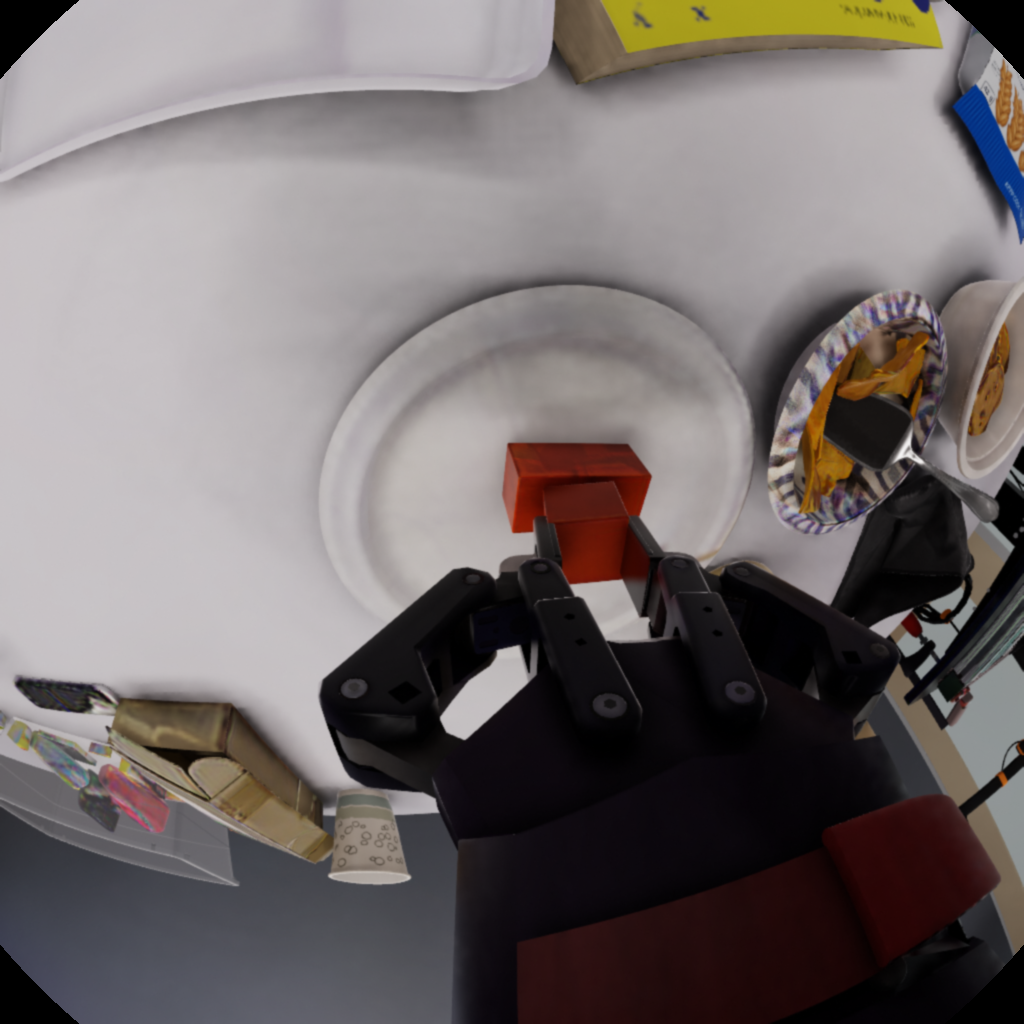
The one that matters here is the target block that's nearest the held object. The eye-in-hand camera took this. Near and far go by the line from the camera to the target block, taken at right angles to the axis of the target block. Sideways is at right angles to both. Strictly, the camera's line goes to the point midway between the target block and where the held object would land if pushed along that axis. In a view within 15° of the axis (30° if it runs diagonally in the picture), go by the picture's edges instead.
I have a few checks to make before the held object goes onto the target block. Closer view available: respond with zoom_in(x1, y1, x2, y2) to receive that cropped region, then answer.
zoom_in(410, 370, 720, 680)
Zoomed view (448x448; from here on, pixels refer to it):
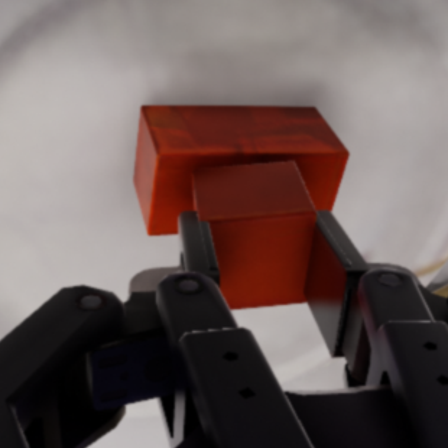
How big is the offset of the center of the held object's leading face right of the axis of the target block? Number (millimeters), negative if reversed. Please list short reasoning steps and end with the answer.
Leading end at [244, 208], target block at [250, 194]
Gap along the axis ≈ 4.9 mm
Pushed straight on, it lands at [239, 197]
Its miss has a component of 10.8 px left
Scale that way ≈ 3.42 px/mm
Offset = 10.8 / 3.42 = 3.2 mm
=> -3.2
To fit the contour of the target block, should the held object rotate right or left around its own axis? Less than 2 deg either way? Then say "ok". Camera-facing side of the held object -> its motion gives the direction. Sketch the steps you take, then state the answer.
Across its leading end, its midline runs from [194, 212] to [294, 203]
Matched to the target block, that would run from [194, 204] to [293, 211]
So it's rolled about 10° left
=> Right
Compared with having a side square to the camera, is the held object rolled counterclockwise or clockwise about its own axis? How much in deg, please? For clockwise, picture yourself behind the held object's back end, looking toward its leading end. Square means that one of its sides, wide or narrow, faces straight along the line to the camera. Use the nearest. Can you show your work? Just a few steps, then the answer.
Across its leading end, its midline runs from [194, 212] to [294, 203]
Square to the camera, that would run from [195, 220] to [293, 195]
So it's rolled about 11° clockwise
=> Clockwise, 11 deg
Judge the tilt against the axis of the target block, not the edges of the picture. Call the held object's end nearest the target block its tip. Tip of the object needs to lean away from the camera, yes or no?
No
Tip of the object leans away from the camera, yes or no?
Yes
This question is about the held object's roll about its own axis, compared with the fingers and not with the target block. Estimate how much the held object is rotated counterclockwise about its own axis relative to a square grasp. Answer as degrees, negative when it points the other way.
6
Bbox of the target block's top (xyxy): [146, 152, 351, 237]
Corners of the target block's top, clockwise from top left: [157, 154], [351, 152], [327, 228], [146, 237]
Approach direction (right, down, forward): [-0.18, -0.61, 0.77]
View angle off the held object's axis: 32 deg
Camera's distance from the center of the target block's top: 19.5 cm
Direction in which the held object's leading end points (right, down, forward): [-0.01, -0.51, 0.86]
